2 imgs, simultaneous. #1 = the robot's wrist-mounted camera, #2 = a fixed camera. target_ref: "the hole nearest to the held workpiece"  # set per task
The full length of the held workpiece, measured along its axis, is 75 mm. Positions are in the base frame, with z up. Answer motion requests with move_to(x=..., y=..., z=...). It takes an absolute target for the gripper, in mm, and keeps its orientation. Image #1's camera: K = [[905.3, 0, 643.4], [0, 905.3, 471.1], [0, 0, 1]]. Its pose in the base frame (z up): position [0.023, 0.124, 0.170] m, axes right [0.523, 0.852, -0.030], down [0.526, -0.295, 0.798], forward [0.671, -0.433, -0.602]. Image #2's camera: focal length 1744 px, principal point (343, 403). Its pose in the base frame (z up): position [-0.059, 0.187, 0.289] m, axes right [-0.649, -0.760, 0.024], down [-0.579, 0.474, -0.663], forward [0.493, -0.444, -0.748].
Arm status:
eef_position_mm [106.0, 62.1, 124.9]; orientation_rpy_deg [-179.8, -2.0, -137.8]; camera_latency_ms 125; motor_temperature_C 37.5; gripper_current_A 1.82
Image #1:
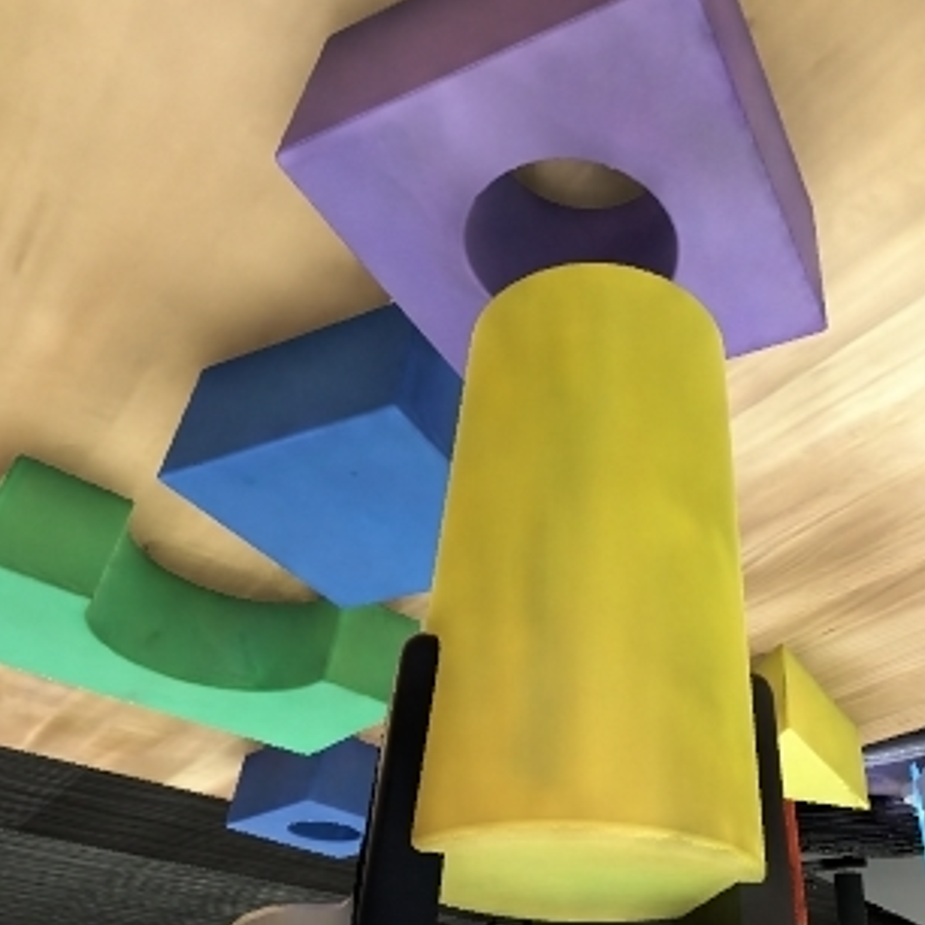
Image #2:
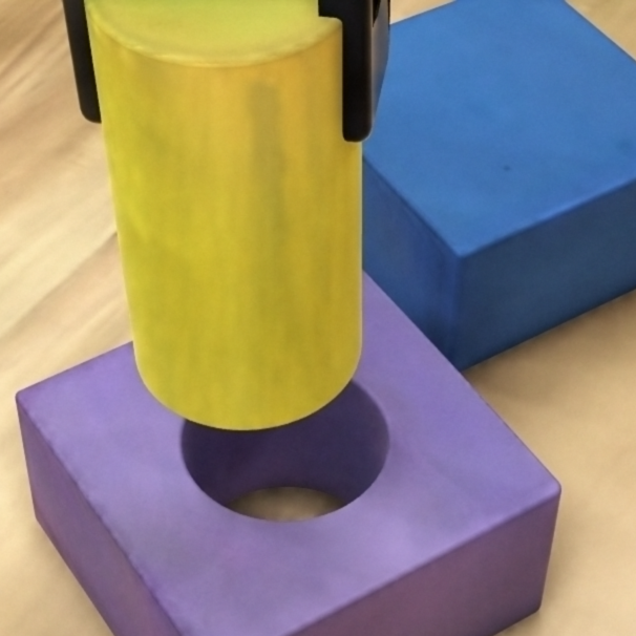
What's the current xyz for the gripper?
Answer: [106.0, 62.1, 124.9]
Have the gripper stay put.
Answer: move_to(x=106.0, y=62.1, z=124.9)
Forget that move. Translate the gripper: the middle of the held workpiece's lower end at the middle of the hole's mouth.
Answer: move_to(x=109.4, y=51.4, z=89.9)
